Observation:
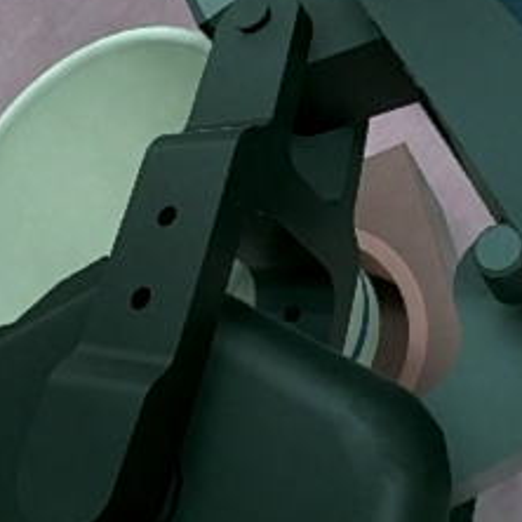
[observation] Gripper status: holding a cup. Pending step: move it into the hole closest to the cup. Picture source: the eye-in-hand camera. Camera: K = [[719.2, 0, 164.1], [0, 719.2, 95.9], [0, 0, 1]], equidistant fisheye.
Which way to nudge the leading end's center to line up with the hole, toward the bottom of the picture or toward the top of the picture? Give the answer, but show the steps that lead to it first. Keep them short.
Leading end at (285, 334), hole at (301, 341)
Gap along the axis ≈ 5.2 mm
Pushed straight in, it lands at (292, 339)
Its miss has a component of 3.7 px toward the top of the picture
Scale that way ≈ 3.54 px/mm
Offset = 3.7 / 3.54 = 1.0 mm
Final answer: down
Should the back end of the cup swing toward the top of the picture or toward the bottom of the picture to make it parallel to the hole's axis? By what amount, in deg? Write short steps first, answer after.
Leading end at (285, 334)
50 mm back along its center line: (181, 269)
If it were straight, that would be at (186, 270)
The difference has a component of 2.4 px toward the top of the picture
At about 4.43 px/mm, that's 2.4 / 4.43 = 0.5 mm
Its back end leans asin(0.5 / 50) = 1° that way, so its leading end points toward the bottom of the picture
Final answer: 1° down
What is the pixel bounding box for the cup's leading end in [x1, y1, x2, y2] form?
[199, 242, 379, 431]
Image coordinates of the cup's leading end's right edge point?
(379, 311)
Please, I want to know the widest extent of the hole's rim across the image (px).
221
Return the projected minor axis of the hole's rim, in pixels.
193
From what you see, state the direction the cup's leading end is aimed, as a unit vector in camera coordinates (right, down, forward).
[0.55, 0.52, 0.65]
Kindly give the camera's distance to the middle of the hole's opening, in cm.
19.3 cm
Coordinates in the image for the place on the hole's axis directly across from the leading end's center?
(293, 336)
